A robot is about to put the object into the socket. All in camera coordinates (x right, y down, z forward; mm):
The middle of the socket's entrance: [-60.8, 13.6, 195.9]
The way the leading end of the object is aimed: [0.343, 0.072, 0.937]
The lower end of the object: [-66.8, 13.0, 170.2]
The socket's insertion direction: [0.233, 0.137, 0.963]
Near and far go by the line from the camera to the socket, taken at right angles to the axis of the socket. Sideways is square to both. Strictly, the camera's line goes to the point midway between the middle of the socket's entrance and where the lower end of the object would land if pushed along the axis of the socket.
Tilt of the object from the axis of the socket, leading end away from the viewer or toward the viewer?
Toward
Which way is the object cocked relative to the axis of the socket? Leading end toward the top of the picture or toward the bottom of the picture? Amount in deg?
4.2° up
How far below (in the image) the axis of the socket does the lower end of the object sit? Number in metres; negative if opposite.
0.003
